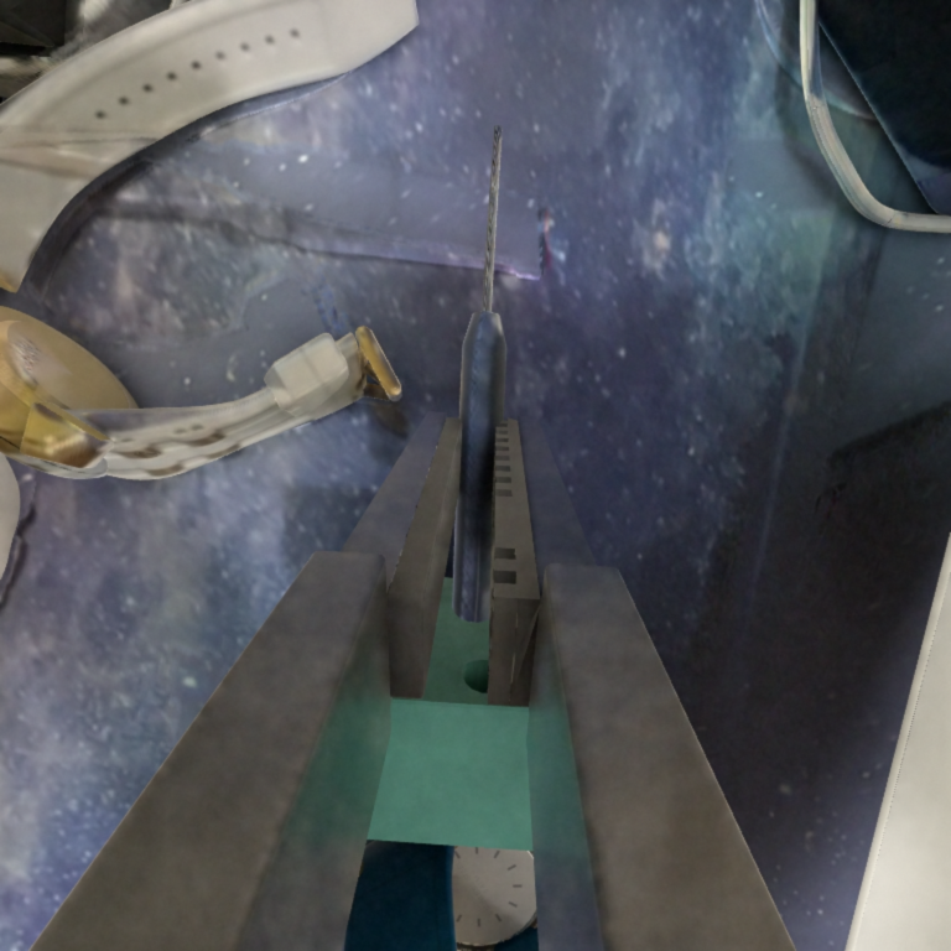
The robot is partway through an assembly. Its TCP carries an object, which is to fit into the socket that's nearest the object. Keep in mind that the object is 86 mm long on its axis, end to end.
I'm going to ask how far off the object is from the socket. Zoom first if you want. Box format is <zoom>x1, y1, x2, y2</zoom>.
<zoom>230, 360, 690, 820</zoom>
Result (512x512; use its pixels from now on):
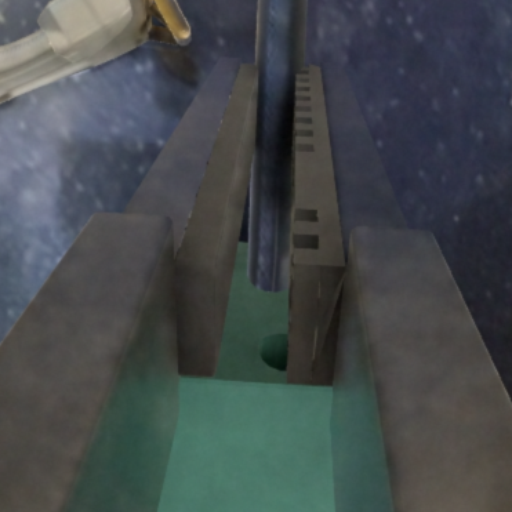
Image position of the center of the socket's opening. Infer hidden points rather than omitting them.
(284, 351)
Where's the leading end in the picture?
(271, 281)
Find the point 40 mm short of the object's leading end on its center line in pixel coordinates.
(282, 40)
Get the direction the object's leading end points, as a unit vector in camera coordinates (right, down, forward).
[-0.04, 0.99, 0.11]
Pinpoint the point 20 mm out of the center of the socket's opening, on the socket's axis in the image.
(291, 235)
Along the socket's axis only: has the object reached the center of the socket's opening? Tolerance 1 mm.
no
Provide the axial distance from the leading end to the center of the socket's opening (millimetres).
12 mm
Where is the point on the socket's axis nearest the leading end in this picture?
(288, 282)
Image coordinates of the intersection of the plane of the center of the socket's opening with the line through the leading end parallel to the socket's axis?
(267, 349)
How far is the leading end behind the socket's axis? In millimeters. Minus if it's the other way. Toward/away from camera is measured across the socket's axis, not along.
0
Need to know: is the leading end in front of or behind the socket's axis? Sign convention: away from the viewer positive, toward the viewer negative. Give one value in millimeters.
0
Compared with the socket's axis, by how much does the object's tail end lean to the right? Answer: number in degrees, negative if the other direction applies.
-1
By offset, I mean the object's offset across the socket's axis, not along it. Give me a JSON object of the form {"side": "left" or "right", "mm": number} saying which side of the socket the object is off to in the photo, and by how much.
{"side": "left", "mm": 3}
